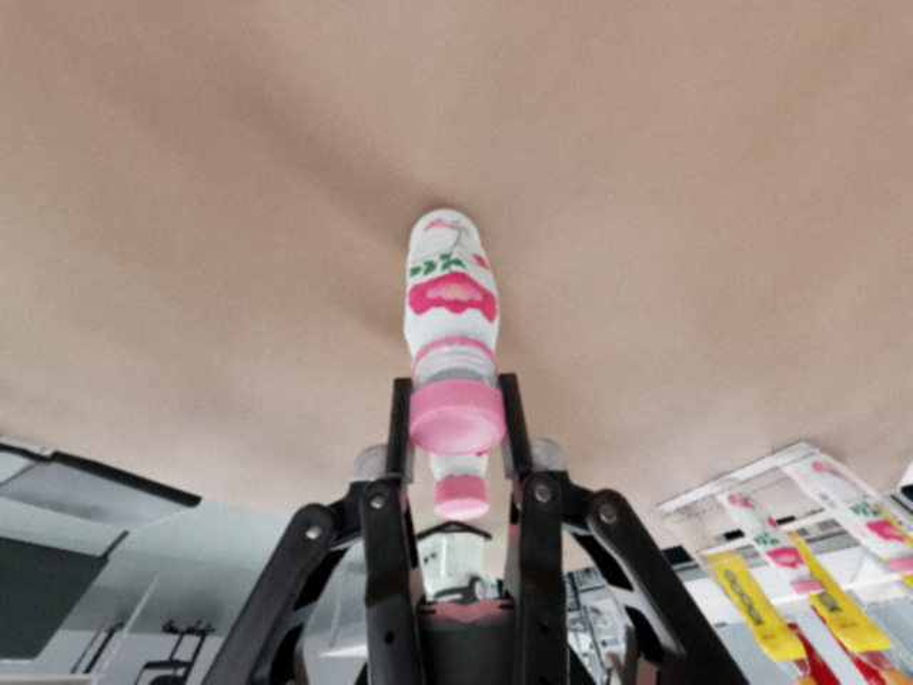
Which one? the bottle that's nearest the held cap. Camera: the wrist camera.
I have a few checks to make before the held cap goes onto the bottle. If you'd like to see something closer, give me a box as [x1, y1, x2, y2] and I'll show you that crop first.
[390, 280, 570, 460]
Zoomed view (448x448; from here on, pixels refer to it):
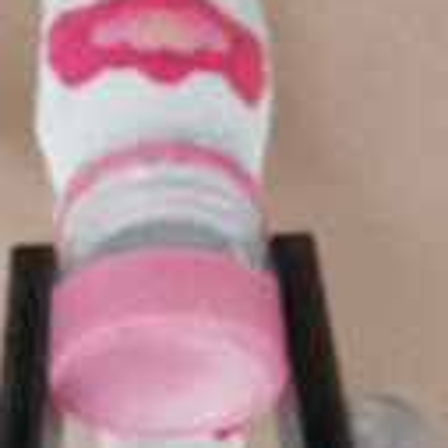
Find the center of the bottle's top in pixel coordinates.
(165, 282)
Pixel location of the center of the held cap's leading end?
(165, 321)
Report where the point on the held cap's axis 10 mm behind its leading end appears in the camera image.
(168, 376)
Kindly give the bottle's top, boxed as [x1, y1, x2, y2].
[67, 210, 261, 343]
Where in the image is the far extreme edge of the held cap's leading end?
(170, 380)
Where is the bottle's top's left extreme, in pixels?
(68, 290)
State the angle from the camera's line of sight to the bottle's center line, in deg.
49
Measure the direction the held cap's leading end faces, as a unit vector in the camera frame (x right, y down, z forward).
[-0.04, -0.70, 0.71]
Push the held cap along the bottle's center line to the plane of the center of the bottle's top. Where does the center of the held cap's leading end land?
(162, 281)
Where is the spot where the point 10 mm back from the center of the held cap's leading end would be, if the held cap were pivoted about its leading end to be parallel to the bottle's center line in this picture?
(169, 372)
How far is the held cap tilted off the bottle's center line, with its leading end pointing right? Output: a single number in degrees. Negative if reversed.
1
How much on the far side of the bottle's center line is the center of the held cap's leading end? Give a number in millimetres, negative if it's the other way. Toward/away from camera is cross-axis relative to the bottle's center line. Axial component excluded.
-0.4
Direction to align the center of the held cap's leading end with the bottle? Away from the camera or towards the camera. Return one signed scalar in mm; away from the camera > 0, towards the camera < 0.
0.4
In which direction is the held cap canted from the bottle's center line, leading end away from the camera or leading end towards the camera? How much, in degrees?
6° towards
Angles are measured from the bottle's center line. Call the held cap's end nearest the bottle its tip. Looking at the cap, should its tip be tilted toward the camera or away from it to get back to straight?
away
